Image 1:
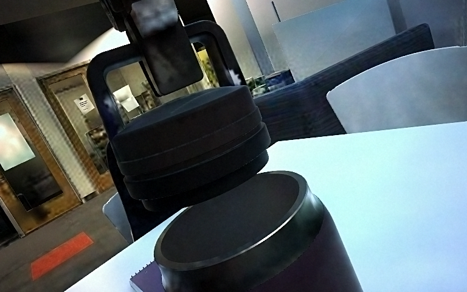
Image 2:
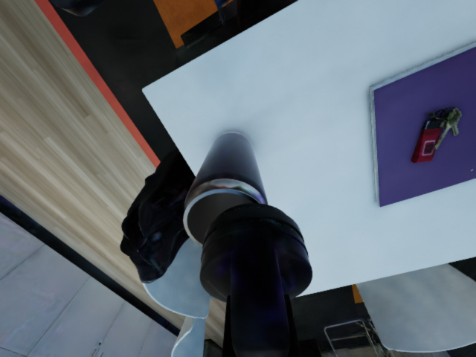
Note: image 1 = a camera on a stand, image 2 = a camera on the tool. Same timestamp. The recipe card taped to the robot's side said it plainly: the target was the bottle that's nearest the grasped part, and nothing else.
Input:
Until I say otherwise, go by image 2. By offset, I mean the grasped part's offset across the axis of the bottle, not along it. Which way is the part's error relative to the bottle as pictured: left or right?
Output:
Right
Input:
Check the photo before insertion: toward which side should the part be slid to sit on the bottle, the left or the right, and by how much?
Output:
The left, 23.4 mm
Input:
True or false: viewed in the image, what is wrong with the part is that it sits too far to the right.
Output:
True
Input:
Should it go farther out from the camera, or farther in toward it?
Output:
Farther out from the camera, 1.6 mm.
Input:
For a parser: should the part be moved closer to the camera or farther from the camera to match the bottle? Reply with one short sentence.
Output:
It should be moved farther from the camera.
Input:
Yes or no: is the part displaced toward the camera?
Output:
Yes
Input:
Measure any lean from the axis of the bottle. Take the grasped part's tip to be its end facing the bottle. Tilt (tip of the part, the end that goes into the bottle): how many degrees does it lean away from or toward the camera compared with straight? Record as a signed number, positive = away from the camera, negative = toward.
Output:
-4°
